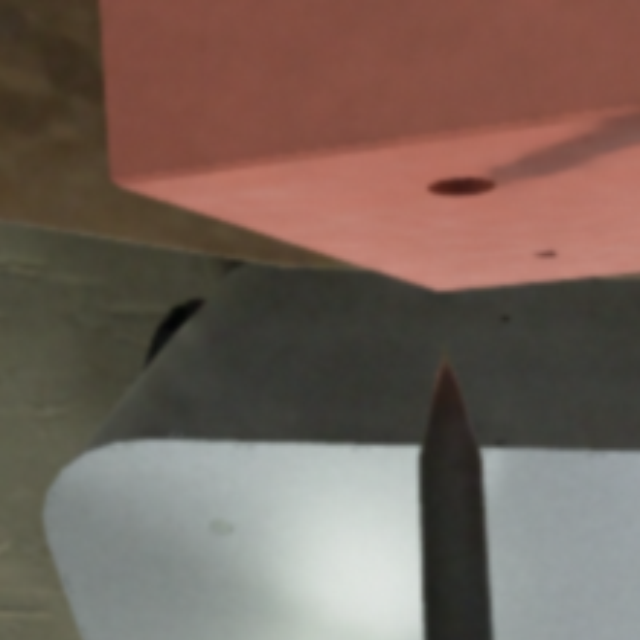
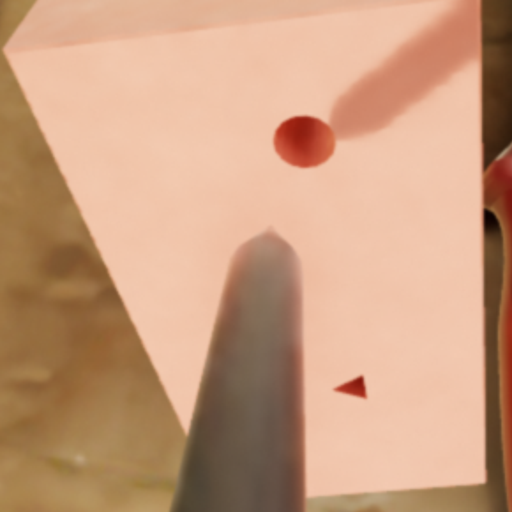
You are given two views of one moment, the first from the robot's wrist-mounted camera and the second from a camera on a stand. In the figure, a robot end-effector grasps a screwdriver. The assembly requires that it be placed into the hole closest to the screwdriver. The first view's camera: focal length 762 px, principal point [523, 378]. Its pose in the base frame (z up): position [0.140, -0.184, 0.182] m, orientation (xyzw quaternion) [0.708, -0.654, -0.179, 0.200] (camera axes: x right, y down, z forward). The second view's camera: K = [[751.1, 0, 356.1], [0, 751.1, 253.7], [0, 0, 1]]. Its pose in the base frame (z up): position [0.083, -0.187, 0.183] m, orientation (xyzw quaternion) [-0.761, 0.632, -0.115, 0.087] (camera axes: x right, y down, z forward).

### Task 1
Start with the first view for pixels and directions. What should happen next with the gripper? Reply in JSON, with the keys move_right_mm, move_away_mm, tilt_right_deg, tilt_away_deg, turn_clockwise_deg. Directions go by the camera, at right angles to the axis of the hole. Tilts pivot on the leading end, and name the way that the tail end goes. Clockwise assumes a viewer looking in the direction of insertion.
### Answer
{"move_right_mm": 2.7, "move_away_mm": 0.7, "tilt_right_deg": 0, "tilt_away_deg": 22, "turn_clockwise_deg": 0}

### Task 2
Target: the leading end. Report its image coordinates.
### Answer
[444, 342]

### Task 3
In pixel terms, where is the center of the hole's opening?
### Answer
[462, 187]

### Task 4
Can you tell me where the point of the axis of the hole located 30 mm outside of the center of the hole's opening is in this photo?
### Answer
[481, 486]

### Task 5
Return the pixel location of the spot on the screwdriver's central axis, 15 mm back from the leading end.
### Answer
[452, 491]

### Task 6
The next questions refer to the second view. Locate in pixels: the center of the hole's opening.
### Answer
[304, 142]

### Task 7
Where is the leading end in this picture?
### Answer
[270, 224]

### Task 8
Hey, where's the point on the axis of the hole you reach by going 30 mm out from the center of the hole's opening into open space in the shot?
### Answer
[291, 350]

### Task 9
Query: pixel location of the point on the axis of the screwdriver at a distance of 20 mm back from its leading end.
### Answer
[261, 315]

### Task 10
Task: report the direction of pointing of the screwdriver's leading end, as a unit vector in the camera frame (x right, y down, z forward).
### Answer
[-0.08, -0.35, 0.93]

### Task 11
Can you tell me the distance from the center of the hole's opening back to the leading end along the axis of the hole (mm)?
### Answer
15.5 mm

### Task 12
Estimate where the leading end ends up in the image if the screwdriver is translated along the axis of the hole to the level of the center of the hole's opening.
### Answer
[280, 133]

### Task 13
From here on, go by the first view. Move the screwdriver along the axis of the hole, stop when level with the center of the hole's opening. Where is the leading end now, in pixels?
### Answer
[434, 186]

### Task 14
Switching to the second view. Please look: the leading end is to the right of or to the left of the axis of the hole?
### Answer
left

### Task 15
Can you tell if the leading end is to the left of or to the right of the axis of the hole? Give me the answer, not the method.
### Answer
left
